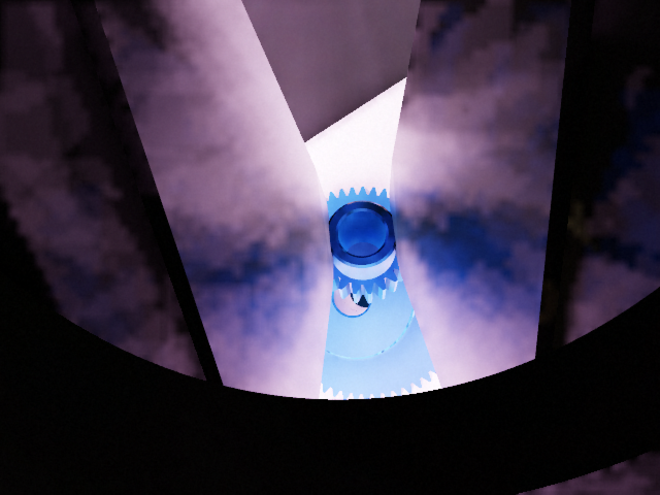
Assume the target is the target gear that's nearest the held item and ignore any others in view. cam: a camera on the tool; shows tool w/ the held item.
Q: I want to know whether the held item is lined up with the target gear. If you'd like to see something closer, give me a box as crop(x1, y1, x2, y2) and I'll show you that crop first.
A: crop(210, 125, 580, 495)
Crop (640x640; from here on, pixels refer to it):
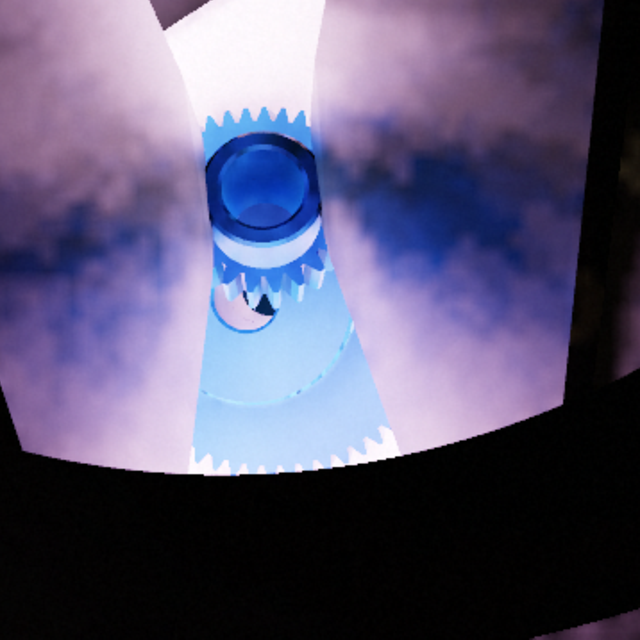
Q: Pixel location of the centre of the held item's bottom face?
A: (265, 235)
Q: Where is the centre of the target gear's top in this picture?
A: (245, 297)
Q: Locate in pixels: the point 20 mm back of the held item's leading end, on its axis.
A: (262, 188)
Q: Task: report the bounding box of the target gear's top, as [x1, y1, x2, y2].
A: [143, 190, 354, 405]
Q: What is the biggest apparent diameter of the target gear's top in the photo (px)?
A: 217 px
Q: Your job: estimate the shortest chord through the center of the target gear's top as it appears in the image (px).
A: 209 px
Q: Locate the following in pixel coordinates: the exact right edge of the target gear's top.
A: (355, 300)
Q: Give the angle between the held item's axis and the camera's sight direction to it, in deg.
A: 17 deg
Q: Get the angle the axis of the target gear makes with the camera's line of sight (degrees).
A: 13 deg
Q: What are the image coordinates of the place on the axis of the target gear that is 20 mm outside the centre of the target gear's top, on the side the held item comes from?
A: (212, 310)
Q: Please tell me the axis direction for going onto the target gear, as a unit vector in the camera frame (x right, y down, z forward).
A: [0.26, 0.02, 0.97]
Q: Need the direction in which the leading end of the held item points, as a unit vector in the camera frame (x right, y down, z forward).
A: [0.09, 0.32, 0.94]
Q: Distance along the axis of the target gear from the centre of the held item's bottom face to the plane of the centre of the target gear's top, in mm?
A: Can't tell exactly from nearly end-on: probably 1 to 15 mm. A look from the side would help.
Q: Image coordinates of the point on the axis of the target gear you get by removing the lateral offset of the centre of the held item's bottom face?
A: (237, 300)
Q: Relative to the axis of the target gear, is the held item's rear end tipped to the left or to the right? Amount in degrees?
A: Right, 9 deg
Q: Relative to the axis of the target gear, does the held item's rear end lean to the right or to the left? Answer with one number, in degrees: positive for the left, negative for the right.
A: -9
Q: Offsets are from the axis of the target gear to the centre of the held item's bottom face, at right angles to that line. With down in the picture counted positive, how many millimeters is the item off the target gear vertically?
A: -9.6 mm
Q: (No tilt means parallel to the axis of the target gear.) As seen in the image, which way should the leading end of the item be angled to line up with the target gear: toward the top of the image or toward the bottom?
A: top
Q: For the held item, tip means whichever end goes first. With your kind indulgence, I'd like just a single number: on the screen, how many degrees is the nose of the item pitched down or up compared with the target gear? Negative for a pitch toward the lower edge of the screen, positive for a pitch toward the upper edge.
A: -17°
